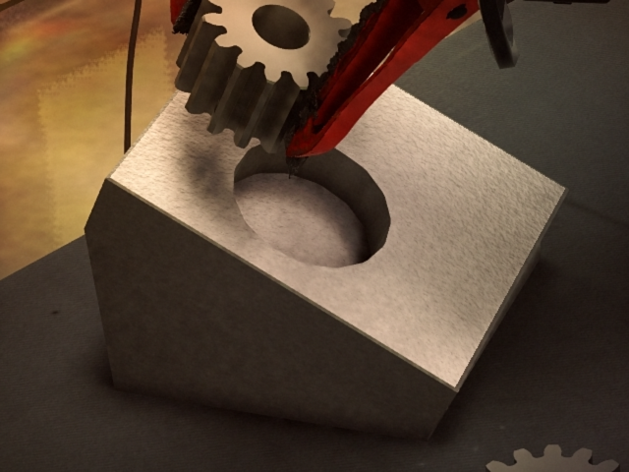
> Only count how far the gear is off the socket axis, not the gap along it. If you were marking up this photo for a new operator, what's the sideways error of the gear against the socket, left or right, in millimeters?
Left, 27.7 mm
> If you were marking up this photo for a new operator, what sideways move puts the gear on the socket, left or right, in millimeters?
Right, 27.7 mm
